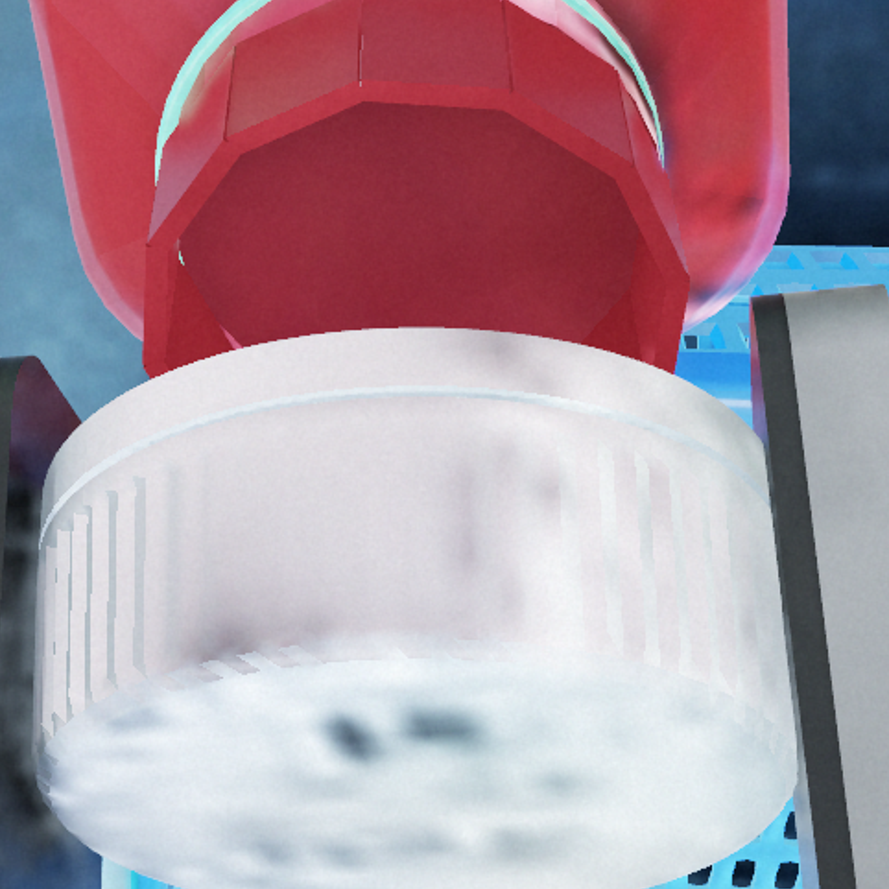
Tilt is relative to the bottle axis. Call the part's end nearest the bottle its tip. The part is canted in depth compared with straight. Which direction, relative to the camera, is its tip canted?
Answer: Toward the camera
